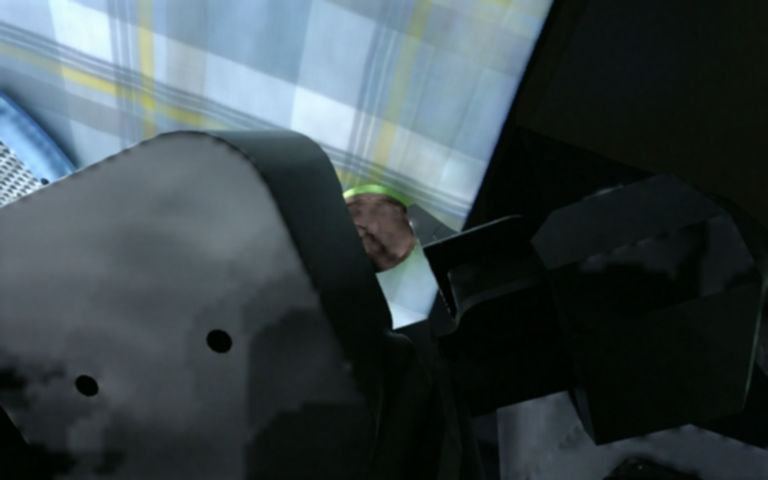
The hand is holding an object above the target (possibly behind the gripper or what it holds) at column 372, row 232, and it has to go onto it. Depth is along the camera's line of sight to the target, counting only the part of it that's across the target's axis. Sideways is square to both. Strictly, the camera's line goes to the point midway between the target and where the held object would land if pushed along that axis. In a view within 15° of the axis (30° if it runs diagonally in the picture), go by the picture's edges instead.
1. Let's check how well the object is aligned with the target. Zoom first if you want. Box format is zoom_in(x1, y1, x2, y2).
zoom_in(270, 110, 470, 310)
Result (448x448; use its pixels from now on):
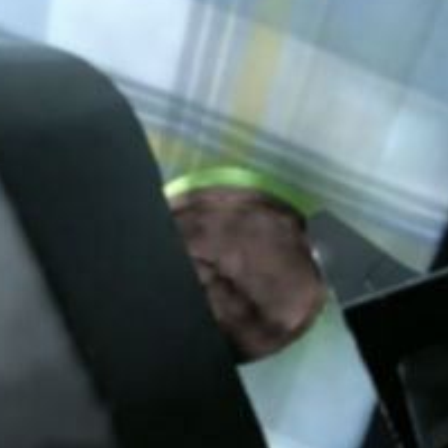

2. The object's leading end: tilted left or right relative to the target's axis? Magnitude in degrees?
11 deg left

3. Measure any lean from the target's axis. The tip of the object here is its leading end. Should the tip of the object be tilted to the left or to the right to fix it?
The tip should be tilted to the right.

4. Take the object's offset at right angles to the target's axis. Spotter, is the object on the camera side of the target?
Yes
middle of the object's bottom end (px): (220, 272)
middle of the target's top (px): (228, 274)
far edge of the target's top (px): (195, 350)
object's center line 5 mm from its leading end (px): (220, 285)
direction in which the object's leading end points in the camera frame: [-0.01, -0.53, 0.85]
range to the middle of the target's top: 19.5 cm
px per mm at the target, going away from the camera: 4.0
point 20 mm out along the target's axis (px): (207, 326)
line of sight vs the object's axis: 31 deg
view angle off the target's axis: 33 deg
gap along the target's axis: 6.2 mm
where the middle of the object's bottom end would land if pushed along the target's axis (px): (227, 257)
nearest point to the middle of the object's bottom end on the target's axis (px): (222, 289)
